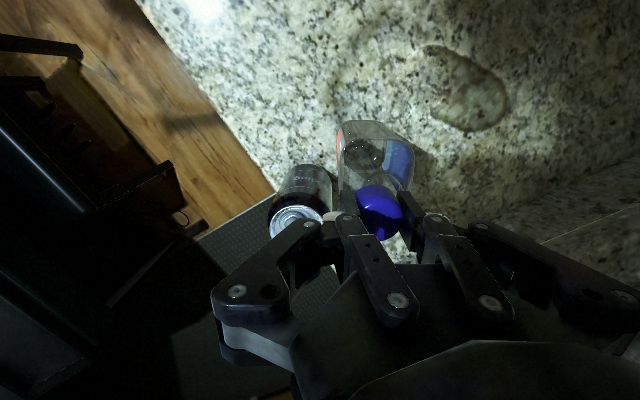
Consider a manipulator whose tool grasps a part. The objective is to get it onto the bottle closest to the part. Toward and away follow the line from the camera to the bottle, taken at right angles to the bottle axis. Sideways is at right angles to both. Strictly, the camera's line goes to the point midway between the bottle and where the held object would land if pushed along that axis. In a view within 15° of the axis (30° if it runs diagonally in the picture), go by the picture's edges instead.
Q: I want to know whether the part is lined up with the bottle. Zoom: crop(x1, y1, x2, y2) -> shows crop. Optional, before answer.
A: crop(320, 130, 450, 260)
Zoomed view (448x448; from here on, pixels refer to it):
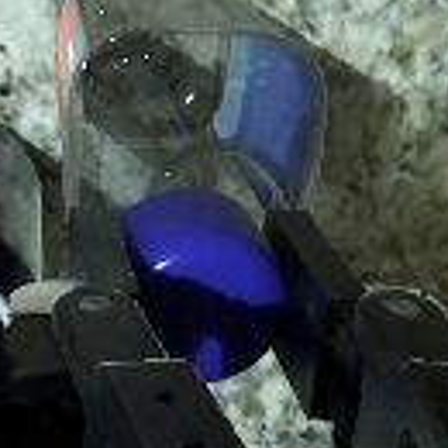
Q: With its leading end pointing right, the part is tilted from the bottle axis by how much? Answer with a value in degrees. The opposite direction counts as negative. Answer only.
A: -1
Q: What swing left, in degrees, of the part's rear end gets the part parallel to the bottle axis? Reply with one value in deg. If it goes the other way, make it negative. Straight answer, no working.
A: 1
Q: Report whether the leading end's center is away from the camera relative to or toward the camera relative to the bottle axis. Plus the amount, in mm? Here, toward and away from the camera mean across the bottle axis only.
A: toward, 5 mm
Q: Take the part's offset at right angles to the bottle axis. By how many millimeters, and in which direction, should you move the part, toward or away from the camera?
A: 5 mm away from the camera
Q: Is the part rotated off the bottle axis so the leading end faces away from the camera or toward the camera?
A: toward
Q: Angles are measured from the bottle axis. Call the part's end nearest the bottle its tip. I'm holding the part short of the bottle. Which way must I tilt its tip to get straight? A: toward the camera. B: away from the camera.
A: B
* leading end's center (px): (180, 262)
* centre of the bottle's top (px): (230, 235)
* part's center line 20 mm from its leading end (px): (203, 322)
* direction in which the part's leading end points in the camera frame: [-0.02, -0.48, 0.88]
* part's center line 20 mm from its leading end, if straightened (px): (197, 314)
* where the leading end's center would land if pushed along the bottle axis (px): (170, 234)
